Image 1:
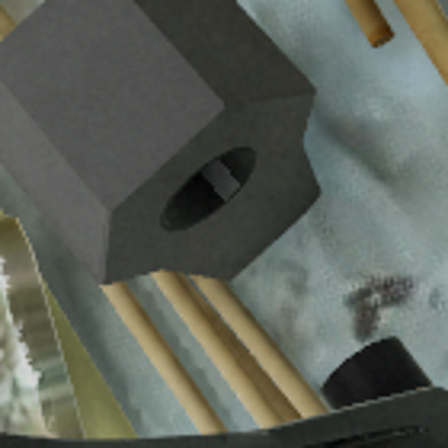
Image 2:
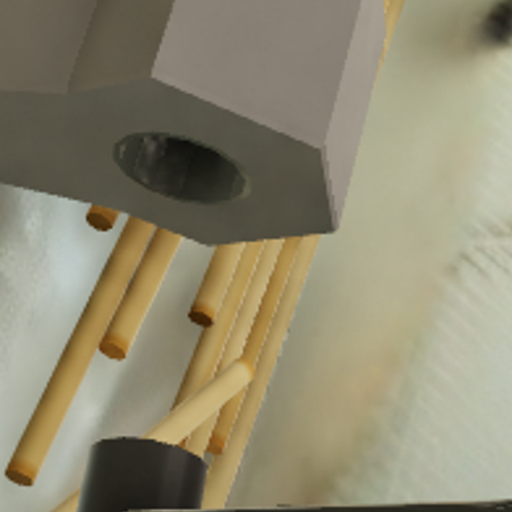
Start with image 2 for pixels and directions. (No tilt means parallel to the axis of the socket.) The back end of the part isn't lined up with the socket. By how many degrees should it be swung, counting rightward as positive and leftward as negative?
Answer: -5.1°

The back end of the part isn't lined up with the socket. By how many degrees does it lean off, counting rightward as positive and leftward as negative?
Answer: +5.1°

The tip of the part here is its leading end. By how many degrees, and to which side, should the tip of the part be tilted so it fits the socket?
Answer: 5.1° to the right

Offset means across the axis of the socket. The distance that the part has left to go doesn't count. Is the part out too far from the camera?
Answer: No

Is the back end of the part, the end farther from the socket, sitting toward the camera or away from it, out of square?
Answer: Toward the camera

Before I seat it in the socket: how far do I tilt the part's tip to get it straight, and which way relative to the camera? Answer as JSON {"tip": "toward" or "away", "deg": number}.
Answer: {"tip": "toward", "deg": 5.1}

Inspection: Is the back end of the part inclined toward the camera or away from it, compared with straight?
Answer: The back end is inclined 5.1° toward the camera.

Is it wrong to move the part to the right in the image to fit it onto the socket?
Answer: Yes

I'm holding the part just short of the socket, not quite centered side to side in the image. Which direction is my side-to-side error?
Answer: Rightward.
